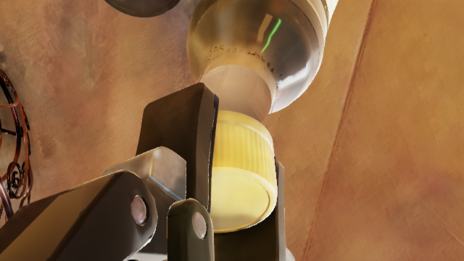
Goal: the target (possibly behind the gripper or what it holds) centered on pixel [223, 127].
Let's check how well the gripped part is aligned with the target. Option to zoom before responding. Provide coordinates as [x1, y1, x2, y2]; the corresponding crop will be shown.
[170, 50, 340, 220]
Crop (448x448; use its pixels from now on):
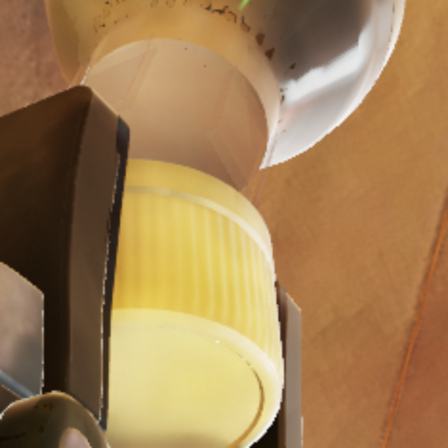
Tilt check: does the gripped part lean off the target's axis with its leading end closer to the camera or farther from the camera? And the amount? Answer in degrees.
closer, 9.0°
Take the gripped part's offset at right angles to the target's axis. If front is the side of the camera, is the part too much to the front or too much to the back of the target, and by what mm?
Too much to the back, 2.4 mm.
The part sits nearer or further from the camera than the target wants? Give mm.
Further, 2.4 mm.
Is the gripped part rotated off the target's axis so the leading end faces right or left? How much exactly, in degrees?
left, 15.7°
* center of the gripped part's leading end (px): (124, 261)
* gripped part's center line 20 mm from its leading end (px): (126, 407)
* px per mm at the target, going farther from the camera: 6.9
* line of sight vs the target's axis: 35.9°
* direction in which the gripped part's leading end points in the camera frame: [-0.03, -0.73, 0.68]
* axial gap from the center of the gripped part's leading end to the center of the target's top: 8.3 mm
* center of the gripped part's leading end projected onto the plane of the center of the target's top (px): (139, 220)
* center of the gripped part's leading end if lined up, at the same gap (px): (127, 245)
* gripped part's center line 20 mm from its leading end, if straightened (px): (82, 376)
